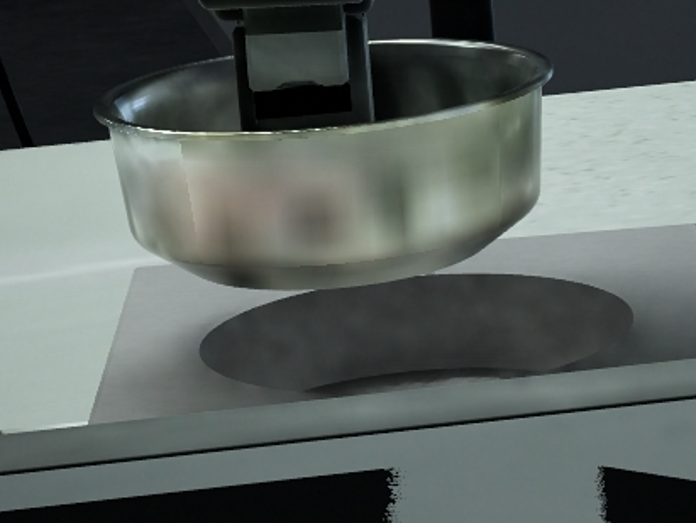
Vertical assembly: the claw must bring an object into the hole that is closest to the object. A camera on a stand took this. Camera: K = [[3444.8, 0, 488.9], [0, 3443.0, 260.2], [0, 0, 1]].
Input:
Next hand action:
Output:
Move the object 0.0121 m right and 0.0057 m closer to the camera. Then slide it straight in.
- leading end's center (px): [339, 252]
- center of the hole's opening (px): [416, 330]
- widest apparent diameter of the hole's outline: 435 px
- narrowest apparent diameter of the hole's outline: 116 px
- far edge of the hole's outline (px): [409, 276]
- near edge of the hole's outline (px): [423, 391]
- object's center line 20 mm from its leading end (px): [329, 140]
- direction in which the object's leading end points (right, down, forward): [0.08, 0.97, 0.24]
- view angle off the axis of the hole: 74.6°
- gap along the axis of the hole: 0.0136 m
